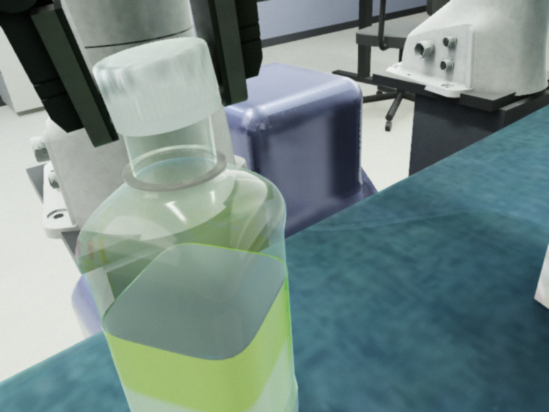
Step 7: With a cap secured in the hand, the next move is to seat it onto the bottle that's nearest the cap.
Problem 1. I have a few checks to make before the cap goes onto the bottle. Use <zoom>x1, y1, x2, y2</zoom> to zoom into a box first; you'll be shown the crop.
<zoom>90, 10, 290, 210</zoom>
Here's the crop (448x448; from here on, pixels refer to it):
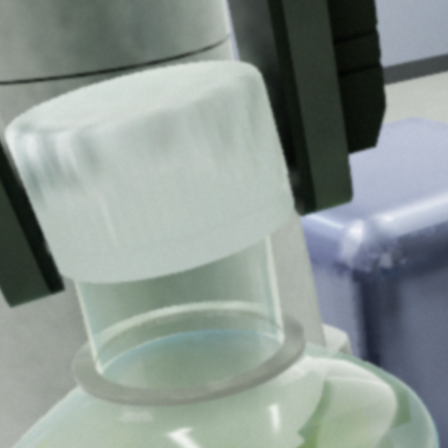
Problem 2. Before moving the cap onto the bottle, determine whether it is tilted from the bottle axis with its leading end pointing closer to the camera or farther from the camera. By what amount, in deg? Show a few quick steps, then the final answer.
Leading end at (175,230)
10 mm back along its center line: (151,155)
If it were straight, that would be at (160,153)
The difference has a component of 0.2 px closer to the camera
At about 1.87 px/mm, that's 0.2 / 1.87 = 0.1 mm
Its upper end leans asin(0.1 / 10) = 1° that way, so its leading end points farther from the camera
Answer: Farther, 1°
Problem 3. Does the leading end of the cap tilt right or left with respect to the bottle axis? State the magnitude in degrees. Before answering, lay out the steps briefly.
Leading end at (175,230)
10 mm back along its center line: (151,155)
If it were straight, that would be at (160,153)
The difference has a component of 9.7 px left
At about 8.13 px/mm, that's 9.7 / 8.13 = 1.2 mm
Its upper end leans asin(1.2 / 10) = 7° that way, so its leading end points right
Answer: Right, 7°
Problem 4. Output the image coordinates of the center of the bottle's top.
(190,344)
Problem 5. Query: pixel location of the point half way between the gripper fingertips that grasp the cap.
(159,178)
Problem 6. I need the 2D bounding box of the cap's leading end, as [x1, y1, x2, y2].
[53, 185, 295, 283]
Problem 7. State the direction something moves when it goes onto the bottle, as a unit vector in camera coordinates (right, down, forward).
[0.07, 0.87, 0.50]
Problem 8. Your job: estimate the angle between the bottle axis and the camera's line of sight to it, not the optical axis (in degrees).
67°
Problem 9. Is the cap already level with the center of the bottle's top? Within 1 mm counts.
No
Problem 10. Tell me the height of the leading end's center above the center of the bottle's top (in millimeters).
16.3 mm
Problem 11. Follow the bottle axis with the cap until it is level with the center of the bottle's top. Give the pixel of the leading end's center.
(196,344)
